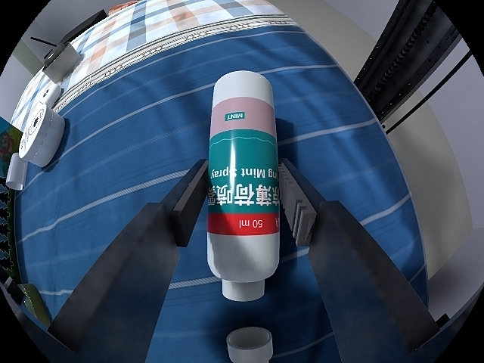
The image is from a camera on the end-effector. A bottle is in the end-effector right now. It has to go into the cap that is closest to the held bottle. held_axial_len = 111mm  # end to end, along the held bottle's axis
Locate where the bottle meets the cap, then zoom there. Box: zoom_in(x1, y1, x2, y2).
zoom_in(90, 93, 360, 363)
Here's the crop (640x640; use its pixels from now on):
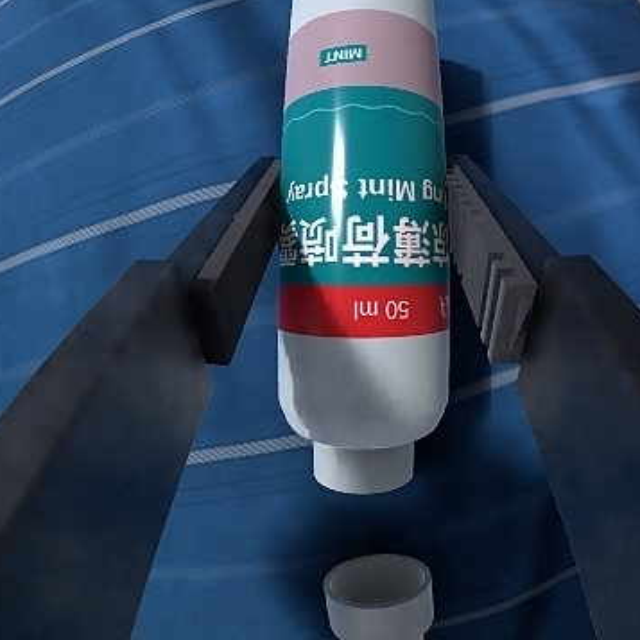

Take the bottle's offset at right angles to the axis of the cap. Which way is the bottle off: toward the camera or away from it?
Toward the camera, 1.7 mm.

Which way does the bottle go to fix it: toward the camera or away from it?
Away from the camera, 1.7 mm.

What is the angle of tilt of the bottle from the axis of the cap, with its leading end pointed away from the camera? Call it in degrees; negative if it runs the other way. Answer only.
5

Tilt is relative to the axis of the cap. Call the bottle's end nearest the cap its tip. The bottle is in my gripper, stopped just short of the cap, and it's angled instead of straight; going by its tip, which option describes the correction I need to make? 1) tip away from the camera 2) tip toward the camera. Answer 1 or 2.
2
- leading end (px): [363, 472]
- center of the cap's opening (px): [377, 579]
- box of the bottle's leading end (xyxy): [314, 454, 412, 494]
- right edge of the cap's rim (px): [424, 572]
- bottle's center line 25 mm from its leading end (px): [363, 360]
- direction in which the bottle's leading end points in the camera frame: [0.00, 0.99, -0.17]
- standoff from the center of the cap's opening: 29.9 mm
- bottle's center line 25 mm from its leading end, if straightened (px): [351, 359]
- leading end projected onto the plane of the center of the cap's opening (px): [376, 583]
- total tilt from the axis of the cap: 8 degrees
